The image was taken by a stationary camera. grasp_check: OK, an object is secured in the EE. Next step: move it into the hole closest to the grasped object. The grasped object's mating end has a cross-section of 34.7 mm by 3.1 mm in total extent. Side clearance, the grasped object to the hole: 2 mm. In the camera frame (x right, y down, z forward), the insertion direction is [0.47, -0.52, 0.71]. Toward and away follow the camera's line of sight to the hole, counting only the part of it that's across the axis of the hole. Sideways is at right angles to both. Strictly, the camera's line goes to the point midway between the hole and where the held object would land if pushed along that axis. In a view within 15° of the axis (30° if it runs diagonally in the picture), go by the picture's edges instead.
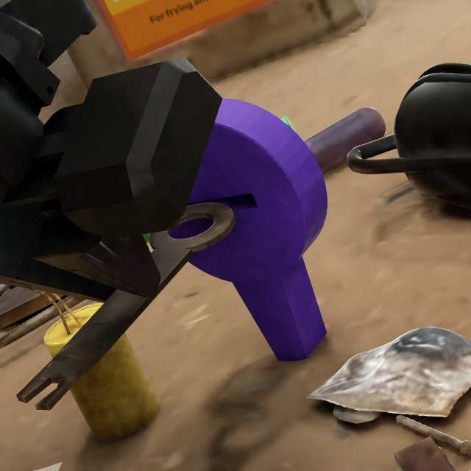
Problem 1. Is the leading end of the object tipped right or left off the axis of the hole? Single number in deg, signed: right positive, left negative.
-1

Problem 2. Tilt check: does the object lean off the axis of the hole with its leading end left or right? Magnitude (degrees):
Left, 1°

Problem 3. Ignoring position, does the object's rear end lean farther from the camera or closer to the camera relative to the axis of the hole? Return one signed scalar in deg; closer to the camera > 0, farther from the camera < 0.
-1

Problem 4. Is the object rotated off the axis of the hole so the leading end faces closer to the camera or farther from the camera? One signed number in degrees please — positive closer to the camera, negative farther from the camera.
1

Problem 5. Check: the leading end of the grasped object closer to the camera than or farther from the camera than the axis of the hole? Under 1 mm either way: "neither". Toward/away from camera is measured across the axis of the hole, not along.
Farther

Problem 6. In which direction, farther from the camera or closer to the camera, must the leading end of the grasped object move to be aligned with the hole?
Closer

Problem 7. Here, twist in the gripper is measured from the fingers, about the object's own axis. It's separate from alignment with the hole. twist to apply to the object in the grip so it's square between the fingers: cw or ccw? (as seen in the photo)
ccw

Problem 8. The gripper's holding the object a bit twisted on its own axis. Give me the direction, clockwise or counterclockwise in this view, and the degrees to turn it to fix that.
Counterclockwise, 10°

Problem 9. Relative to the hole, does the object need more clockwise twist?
No.

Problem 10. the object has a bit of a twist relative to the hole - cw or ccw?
cw

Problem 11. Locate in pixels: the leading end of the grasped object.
(213, 204)

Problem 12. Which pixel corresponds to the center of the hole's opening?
(220, 205)

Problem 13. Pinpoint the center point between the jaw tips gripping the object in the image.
(132, 292)

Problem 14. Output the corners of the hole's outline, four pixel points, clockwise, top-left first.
(184, 203), (251, 193), (258, 206), (190, 217)

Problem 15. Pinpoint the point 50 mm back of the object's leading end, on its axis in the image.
(156, 266)

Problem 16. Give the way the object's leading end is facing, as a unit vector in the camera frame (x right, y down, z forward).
[0.47, -0.54, 0.70]

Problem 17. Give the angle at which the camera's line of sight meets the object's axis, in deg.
46°

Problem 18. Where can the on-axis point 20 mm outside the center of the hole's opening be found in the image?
(199, 228)

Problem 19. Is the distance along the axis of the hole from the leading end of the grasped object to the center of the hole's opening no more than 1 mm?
Yes

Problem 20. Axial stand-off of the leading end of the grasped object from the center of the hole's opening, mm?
0.6 mm

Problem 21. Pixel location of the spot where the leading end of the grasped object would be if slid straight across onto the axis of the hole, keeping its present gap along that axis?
(220, 206)

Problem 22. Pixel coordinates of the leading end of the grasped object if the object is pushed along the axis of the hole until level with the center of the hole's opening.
(213, 204)

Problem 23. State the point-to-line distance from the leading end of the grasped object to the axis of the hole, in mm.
3.7 mm
